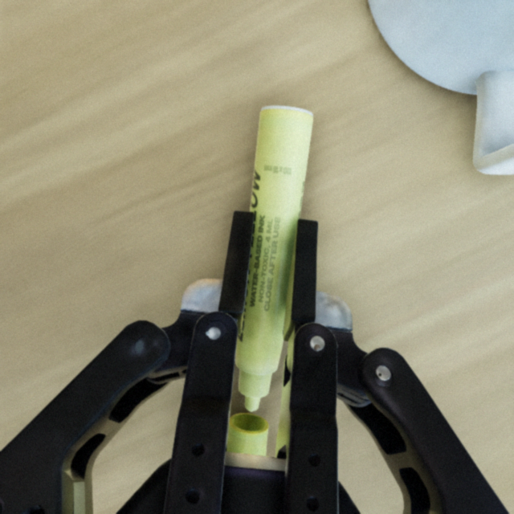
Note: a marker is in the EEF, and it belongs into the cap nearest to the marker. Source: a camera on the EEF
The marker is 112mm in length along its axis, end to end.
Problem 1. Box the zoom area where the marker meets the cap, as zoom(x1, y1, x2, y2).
zoom(180, 320, 320, 460)
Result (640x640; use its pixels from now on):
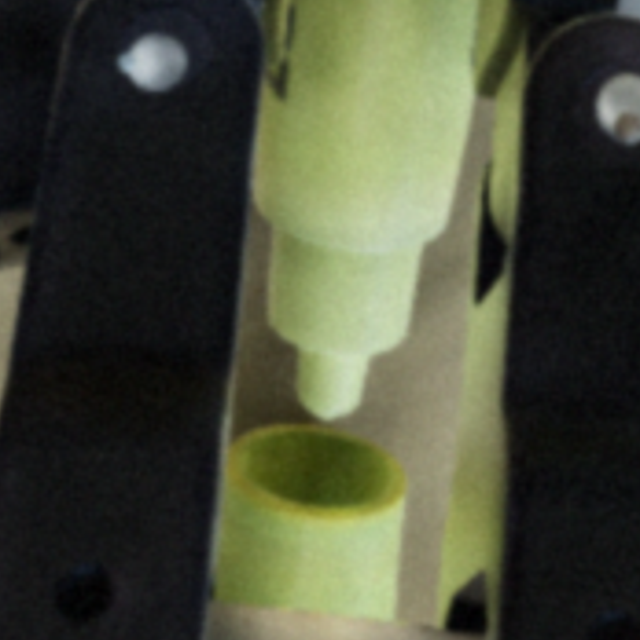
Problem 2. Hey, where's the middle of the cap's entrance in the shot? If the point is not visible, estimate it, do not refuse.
[316, 468]
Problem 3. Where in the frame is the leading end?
[325, 420]
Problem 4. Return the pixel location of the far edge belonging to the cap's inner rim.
[321, 433]
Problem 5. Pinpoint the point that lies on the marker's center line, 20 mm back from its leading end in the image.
[352, 198]
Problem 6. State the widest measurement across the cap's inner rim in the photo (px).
149
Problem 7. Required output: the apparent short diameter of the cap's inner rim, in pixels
73
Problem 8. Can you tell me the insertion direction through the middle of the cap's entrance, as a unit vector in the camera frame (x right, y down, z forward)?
[-0.14, 0.99, 0.08]
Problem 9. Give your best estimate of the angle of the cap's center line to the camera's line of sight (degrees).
63
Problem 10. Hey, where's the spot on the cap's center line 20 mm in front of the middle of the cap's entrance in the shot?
[348, 244]
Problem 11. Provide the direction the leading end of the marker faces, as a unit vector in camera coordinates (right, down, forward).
[-0.11, 0.98, 0.16]
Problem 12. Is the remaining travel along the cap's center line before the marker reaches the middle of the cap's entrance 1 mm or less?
No
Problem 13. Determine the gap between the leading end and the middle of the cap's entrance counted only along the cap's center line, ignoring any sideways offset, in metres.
0.0054
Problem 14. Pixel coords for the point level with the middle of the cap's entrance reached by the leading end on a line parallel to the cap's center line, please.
[316, 480]
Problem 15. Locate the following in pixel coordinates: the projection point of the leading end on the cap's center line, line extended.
[325, 408]
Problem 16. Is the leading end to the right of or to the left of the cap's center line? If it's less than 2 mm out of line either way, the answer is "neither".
neither
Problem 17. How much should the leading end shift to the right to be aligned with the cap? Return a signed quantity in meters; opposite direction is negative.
-0.0002
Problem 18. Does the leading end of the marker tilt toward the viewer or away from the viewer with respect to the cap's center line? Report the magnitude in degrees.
4° away
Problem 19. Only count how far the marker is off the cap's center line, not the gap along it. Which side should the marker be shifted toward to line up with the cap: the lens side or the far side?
the far side
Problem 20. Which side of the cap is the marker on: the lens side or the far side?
the lens side
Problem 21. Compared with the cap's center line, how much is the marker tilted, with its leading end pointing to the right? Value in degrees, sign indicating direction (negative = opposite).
1
